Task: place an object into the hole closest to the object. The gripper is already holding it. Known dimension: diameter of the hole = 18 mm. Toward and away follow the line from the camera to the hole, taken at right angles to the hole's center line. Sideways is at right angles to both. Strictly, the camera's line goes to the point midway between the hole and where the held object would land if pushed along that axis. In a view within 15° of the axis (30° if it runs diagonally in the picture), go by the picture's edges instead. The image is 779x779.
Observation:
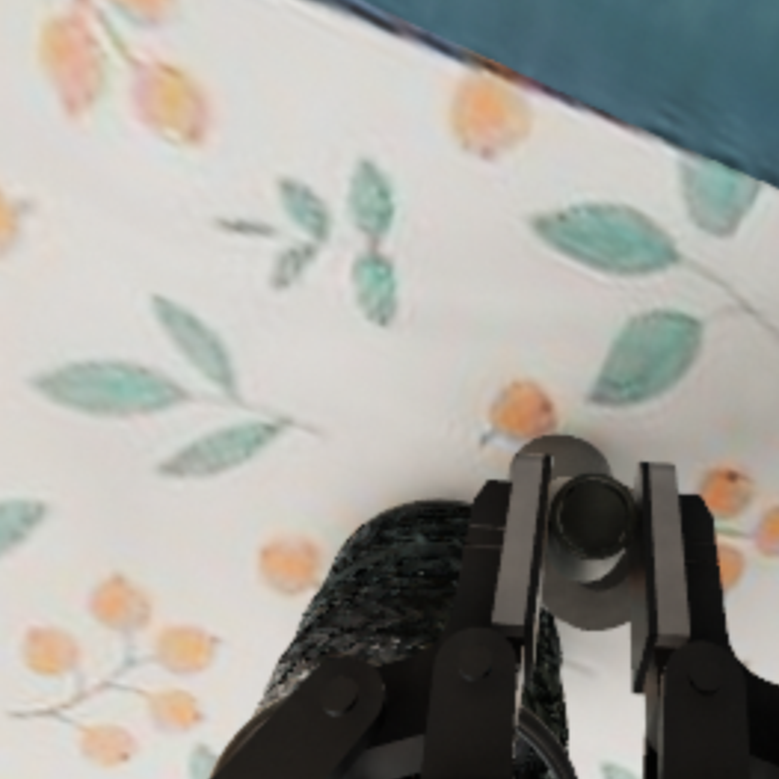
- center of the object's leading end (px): (583, 543)
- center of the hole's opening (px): (600, 555)
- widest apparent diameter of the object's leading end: 76 px
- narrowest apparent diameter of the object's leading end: 75 px
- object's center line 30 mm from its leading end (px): (591, 523)
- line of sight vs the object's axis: 8°
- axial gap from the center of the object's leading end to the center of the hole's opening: 0.0176 m
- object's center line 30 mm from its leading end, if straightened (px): (628, 561)
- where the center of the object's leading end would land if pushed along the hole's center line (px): (563, 535)

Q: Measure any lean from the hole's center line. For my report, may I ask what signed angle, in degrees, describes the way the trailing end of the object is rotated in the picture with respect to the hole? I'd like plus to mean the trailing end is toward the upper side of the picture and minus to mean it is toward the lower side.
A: +8°

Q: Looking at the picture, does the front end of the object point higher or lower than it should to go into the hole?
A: lower

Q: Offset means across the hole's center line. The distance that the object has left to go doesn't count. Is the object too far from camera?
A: No

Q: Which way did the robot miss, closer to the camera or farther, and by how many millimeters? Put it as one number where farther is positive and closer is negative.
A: -11.4 mm

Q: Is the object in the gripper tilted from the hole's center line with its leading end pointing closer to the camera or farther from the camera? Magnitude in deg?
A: farther, 18°
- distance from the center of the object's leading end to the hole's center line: 0.0114 m
